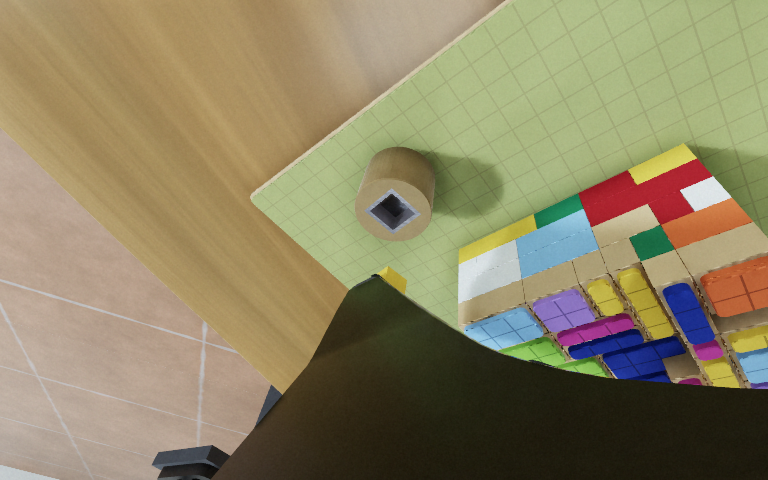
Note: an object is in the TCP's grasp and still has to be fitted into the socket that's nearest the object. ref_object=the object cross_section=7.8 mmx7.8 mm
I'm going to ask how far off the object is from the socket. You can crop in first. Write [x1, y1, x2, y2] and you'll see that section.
[310, 140, 460, 290]
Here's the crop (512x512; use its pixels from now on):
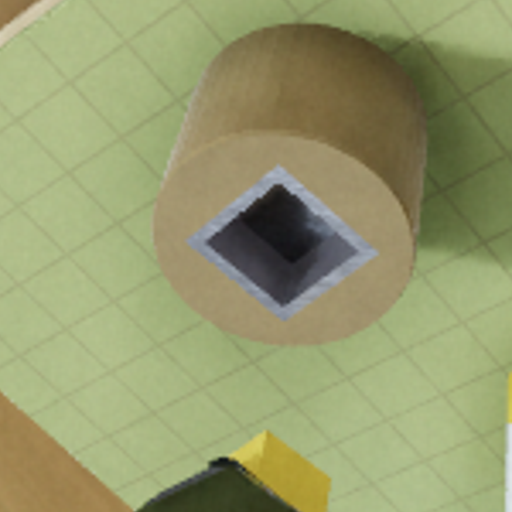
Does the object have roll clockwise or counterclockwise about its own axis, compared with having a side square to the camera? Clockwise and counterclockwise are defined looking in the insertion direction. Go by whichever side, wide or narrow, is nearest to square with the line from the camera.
Clockwise
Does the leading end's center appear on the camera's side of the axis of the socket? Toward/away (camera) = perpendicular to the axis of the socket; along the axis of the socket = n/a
No
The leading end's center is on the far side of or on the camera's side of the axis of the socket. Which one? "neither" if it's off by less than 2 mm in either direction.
Far side
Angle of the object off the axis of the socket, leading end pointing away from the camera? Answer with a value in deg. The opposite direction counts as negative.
0
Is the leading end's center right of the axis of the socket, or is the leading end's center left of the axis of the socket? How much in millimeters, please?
Right, 3.2 mm
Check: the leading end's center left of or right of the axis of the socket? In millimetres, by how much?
Right, 3.2 mm
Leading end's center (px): (270, 473)
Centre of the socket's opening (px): (281, 247)
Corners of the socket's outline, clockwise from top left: (204, 242), (279, 181), (359, 251), (282, 307)
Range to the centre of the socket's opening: 12.9 cm
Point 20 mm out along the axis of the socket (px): (248, 392)
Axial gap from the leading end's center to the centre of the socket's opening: 17.5 mm
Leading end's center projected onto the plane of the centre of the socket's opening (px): (295, 346)
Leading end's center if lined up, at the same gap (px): (253, 372)
